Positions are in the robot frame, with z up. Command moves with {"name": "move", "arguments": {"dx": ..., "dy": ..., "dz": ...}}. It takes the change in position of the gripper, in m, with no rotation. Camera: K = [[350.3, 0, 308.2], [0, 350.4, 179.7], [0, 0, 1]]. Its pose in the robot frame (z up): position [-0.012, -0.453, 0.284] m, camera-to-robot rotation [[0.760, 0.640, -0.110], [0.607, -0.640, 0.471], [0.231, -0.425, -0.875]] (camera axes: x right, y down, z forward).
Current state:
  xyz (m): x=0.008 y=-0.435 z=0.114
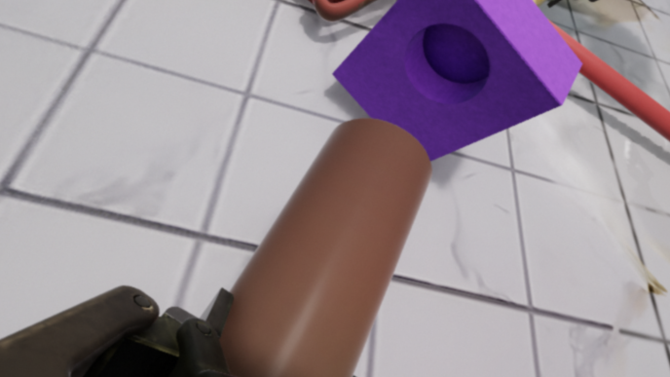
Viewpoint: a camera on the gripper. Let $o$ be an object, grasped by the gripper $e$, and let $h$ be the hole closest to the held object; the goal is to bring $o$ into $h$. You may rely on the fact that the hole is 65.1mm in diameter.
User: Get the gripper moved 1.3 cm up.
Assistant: {"name": "move", "arguments": {"dx": 0.000, "dy": 0.000, "dz": 0.013}}
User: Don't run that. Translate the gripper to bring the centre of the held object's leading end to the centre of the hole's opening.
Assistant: {"name": "move", "arguments": {"dx": -0.007, "dy": 0.110, "dz": -0.005}}
